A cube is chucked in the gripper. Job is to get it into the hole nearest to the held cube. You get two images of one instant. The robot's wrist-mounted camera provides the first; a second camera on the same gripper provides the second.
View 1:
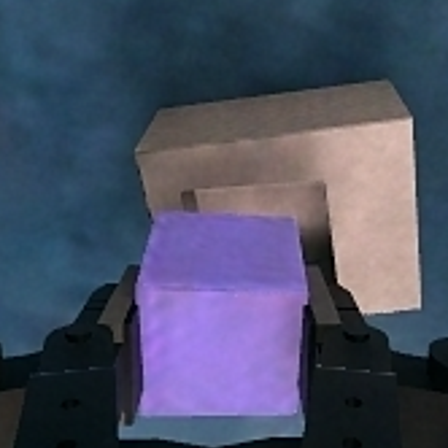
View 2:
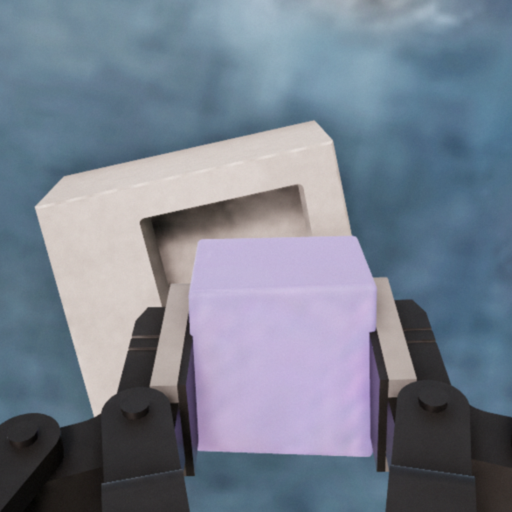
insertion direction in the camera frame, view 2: [-0.02, -0.20, 0.98]
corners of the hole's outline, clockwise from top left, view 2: (138, 219), (302, 183), (333, 331), (176, 365)
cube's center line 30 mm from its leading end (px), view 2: (280, 361)
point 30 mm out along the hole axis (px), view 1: (257, 305)

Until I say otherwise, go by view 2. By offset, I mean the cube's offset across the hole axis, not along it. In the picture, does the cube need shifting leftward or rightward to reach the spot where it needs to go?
It needs shifting leftward.

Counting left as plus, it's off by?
-9 mm
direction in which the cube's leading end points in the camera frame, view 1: [-0.04, -0.40, 0.91]
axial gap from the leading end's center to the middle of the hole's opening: 17 mm

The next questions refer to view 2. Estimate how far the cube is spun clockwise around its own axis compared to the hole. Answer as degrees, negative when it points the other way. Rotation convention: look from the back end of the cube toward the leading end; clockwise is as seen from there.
10

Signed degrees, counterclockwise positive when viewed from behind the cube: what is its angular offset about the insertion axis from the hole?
-10

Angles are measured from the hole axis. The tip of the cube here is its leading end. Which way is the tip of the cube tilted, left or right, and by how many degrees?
Right, 4 degrees

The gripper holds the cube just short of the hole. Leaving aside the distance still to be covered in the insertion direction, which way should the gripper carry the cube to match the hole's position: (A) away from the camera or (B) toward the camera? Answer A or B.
B
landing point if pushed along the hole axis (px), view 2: (274, 284)
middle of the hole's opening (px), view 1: (261, 245)
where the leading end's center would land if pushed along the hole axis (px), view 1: (229, 236)
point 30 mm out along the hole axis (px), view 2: (241, 320)
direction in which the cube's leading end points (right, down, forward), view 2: [0.04, -0.20, 0.98]
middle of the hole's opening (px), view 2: (237, 276)
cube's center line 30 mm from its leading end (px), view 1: (222, 341)
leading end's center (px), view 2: (279, 308)
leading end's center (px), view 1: (225, 268)

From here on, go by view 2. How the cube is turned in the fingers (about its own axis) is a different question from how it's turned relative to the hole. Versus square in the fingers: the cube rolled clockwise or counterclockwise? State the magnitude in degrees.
0°

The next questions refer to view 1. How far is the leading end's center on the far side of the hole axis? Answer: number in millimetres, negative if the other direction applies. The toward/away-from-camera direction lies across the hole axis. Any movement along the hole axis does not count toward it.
-2

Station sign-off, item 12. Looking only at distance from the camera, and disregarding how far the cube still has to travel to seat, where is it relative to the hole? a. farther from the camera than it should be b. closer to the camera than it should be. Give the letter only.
b

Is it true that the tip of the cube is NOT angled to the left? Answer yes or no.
no

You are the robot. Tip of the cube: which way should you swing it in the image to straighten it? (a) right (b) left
a
